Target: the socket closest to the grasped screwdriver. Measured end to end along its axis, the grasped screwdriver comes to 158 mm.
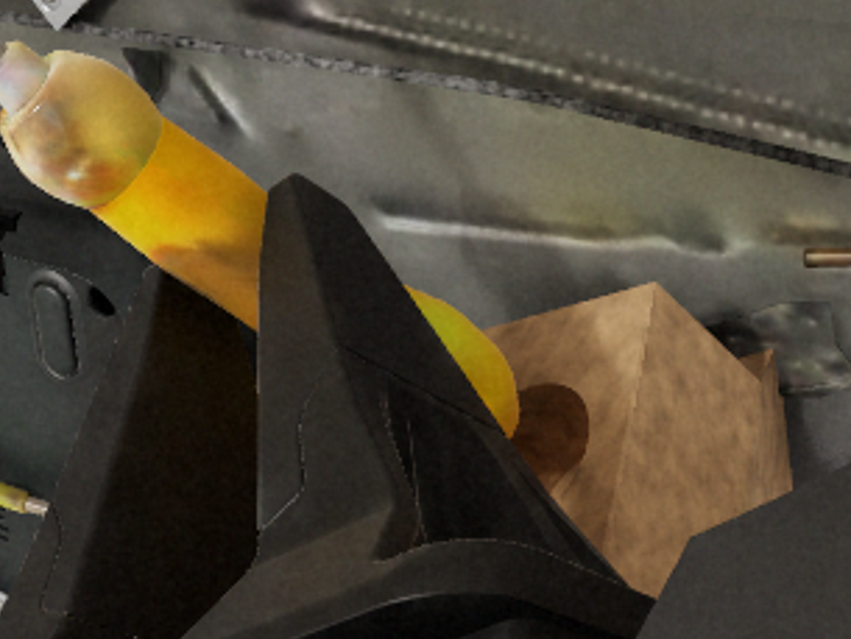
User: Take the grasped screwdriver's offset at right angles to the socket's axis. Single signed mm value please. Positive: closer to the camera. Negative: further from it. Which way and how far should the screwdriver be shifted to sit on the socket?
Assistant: 6.8

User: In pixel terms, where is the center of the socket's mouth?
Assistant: (520, 454)

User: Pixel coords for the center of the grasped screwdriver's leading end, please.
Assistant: (487, 429)

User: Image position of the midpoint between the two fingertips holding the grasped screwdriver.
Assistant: (244, 242)

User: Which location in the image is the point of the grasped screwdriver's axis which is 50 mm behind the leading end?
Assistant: (231, 232)

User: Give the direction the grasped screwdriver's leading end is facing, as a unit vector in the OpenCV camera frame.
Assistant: [0.73, 0.59, 0.35]

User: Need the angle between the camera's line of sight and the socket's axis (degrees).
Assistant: 49°

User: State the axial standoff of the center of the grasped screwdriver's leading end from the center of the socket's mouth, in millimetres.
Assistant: 2.0 mm

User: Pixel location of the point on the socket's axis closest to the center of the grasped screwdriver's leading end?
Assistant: (511, 447)

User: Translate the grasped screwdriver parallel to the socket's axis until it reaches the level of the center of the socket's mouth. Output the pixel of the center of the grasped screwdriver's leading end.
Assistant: (495, 435)
